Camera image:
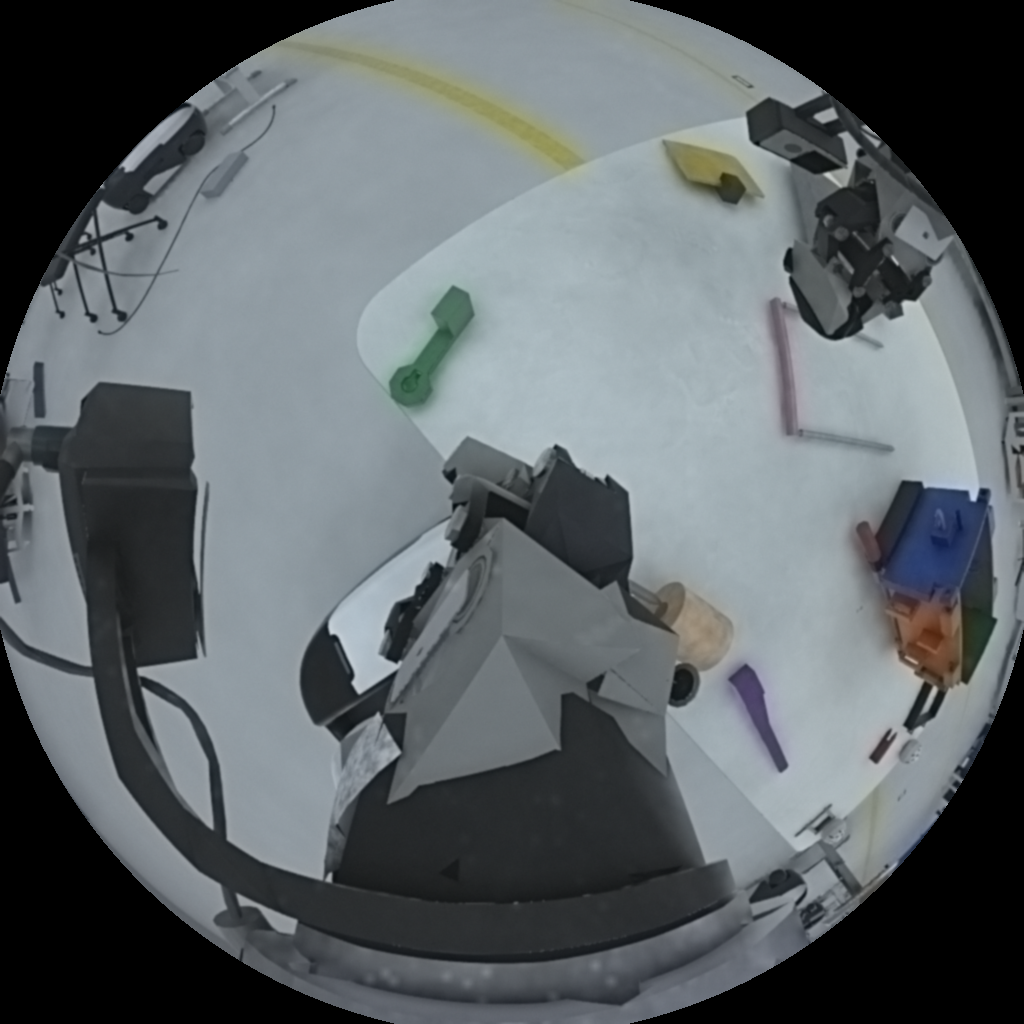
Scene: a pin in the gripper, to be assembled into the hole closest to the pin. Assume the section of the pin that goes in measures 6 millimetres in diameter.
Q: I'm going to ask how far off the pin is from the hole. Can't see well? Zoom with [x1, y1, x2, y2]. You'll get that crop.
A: [600, 550, 700, 650]
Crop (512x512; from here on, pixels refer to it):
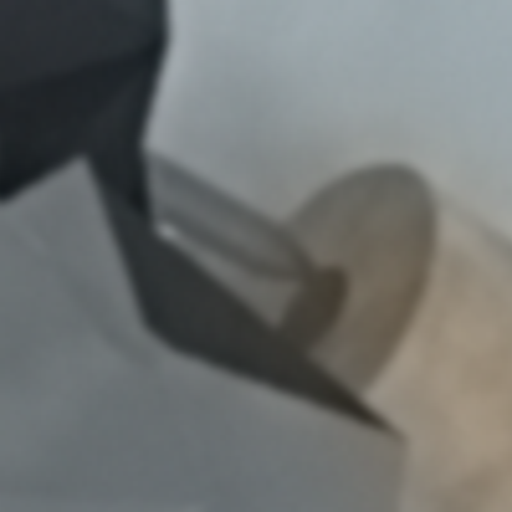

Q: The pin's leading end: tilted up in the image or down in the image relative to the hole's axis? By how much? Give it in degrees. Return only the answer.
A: Up, 3°

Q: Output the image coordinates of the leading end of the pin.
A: [313, 276]

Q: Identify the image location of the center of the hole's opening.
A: [312, 310]

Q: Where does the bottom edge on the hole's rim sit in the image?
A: [283, 354]

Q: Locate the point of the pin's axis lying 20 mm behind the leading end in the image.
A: [174, 196]

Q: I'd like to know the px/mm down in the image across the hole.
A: 9.7

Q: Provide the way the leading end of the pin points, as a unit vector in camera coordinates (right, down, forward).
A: [0.85, 0.50, 0.16]

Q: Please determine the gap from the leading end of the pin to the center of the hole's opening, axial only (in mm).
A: 3.3 mm

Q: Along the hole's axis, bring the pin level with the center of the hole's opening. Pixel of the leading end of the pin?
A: [336, 291]

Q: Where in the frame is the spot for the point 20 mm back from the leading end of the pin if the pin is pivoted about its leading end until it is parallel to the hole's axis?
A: [171, 180]

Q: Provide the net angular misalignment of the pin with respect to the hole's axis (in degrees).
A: 7°
